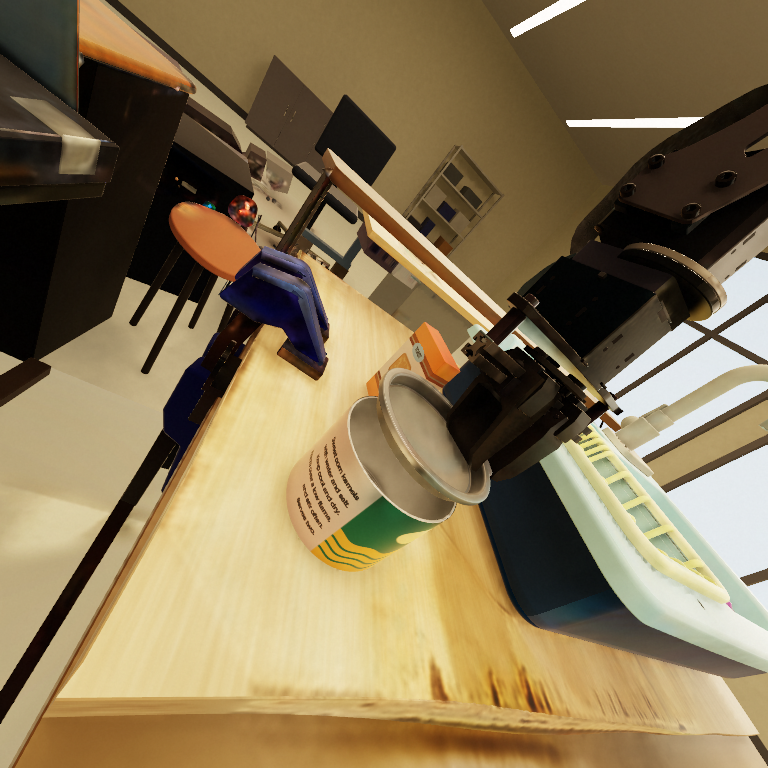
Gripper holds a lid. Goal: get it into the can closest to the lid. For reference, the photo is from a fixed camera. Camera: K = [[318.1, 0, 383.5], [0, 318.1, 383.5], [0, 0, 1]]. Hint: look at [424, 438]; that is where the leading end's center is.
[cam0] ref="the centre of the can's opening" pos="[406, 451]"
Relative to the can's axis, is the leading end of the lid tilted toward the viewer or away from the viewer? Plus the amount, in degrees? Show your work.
If it were straight, the lid would be seen about 63° from end-on
It's seen about 64° from end-on
Its rear end leans 64 - 63 = 1° away from the viewer, so its leading end points toward the viewer
Answer: 1° toward
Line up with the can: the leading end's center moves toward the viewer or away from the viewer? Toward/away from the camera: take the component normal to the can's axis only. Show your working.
Leading end at [424, 438], can at [406, 451]
Gap along the axis ≈ 9.9 mm
Pushed straight in, it lands at [409, 450]
Its miss has a component of 3.5 px away from the viewer
Scale that way ≈ 1.14 px/mm
Offset = 3.5 / 1.14 = 3.1 mm
Answer: toward
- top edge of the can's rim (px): [364, 398]
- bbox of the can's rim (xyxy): [349, 398, 455, 520]
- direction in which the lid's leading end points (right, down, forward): [-0.68, 0.60, 0.43]
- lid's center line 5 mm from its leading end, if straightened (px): [432, 432]
